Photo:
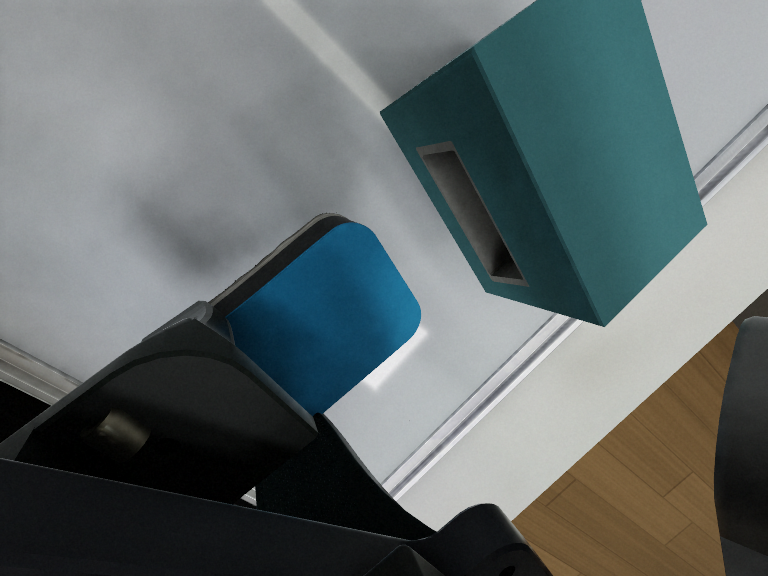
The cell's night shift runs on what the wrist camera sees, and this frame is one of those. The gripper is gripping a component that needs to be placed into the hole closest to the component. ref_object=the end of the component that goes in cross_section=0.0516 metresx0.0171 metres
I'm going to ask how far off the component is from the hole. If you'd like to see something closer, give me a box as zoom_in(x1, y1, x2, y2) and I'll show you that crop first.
zoom_in(110, 20, 540, 450)
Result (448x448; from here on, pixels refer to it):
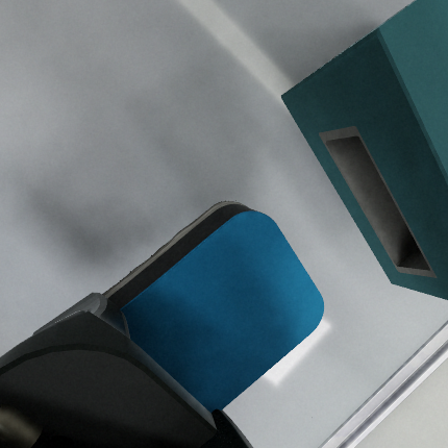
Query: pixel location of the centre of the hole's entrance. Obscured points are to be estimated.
(378, 208)
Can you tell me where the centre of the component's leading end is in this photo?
(289, 253)
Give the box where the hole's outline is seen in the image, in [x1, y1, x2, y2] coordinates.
[325, 136, 428, 270]
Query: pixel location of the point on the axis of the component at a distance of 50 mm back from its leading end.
(166, 354)
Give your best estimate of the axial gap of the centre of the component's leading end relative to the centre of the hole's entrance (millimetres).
33.5 mm
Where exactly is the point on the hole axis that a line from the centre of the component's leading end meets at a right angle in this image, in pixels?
(305, 269)
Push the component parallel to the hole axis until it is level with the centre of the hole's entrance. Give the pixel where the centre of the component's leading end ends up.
(363, 192)
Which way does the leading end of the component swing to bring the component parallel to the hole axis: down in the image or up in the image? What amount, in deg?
0°
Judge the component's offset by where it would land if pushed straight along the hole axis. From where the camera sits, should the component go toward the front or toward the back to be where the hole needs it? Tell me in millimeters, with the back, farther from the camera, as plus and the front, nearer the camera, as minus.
-1.7 mm
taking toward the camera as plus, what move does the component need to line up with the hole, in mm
+1.7 mm
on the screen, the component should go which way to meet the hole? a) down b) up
a
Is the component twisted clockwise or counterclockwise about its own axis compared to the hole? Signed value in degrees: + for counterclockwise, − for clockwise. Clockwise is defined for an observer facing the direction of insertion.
-10
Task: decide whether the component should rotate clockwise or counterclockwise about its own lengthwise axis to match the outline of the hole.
counterclockwise
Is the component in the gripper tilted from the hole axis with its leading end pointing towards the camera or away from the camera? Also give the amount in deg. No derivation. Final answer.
towards, 1°
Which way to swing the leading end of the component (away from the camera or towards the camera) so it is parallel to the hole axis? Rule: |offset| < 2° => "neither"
neither
